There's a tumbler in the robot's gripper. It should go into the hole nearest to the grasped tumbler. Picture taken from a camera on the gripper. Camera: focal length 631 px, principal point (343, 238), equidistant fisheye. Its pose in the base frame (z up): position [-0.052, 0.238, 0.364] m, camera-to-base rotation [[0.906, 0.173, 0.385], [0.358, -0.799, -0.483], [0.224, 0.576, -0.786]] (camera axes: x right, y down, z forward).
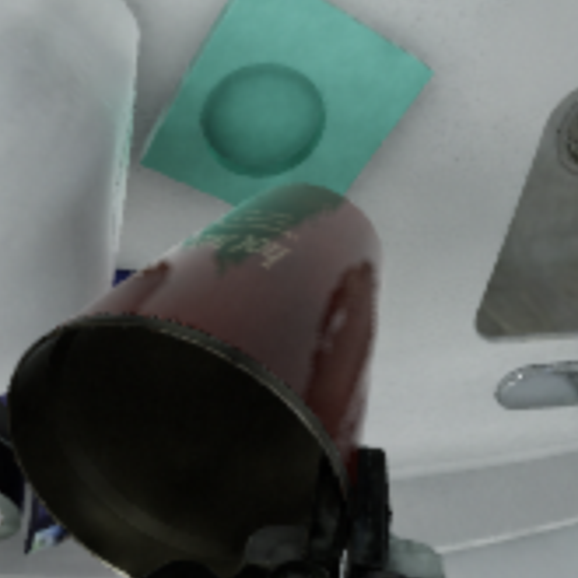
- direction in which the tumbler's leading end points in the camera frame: [0.18, -0.34, 0.92]
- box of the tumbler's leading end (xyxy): [226, 182, 385, 333]
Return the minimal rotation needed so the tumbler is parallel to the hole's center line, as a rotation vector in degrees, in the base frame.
[7, 27, 0]
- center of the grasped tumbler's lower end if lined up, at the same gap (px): (303, 264)
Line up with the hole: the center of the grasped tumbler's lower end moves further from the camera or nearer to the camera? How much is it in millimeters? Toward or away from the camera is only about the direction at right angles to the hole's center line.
Hard to tell from this view: probably between 5.0 mm nearer and 5.0 mm further. A closer look or another angle would help.
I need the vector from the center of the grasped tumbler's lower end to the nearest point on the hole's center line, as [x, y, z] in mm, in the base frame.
[0.1, -1.3, 0.0]
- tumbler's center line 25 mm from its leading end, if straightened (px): (315, 300)
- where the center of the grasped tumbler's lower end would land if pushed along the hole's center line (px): (263, 120)
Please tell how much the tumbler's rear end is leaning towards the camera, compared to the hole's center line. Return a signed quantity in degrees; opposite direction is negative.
+21
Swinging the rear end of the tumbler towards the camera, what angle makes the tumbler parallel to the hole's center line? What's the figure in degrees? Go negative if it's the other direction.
-21
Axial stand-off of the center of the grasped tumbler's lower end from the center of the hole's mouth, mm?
Can't tell exactly from this far: about 116 to 155 mm. A closer look would help.
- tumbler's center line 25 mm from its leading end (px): (288, 286)
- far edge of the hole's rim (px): (277, 174)
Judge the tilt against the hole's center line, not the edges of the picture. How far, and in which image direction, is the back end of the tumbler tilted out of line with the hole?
19° to the left
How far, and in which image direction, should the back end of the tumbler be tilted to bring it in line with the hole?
19° to the right
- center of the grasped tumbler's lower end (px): (303, 261)
